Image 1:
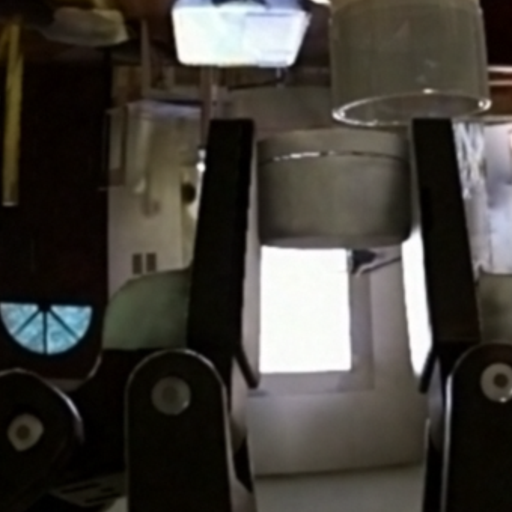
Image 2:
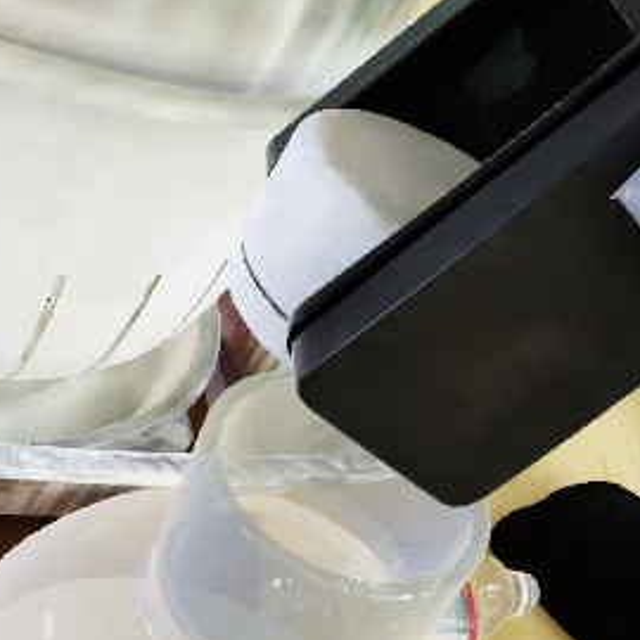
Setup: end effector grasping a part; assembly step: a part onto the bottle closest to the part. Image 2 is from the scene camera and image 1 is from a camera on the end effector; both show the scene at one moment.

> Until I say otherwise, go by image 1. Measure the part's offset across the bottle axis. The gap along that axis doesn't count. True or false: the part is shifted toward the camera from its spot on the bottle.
True
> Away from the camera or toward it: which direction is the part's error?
Toward the camera.
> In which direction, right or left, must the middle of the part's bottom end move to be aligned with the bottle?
right
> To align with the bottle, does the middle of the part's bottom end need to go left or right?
right
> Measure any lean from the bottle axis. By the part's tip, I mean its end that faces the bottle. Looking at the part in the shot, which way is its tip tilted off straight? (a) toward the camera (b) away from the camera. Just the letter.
b
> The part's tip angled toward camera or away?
away
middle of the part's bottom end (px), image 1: [331, 149]
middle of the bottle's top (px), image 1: [411, 110]
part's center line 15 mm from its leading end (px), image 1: [333, 242]
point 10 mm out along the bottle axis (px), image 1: [415, 171]
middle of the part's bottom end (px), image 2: [357, 322]
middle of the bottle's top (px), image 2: [352, 472]
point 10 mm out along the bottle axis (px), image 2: [399, 386]
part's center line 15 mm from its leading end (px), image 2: [437, 189]
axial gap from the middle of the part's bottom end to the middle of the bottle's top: 0.0059 m
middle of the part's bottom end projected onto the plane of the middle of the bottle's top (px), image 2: [334, 369]
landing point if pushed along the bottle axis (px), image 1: [329, 113]
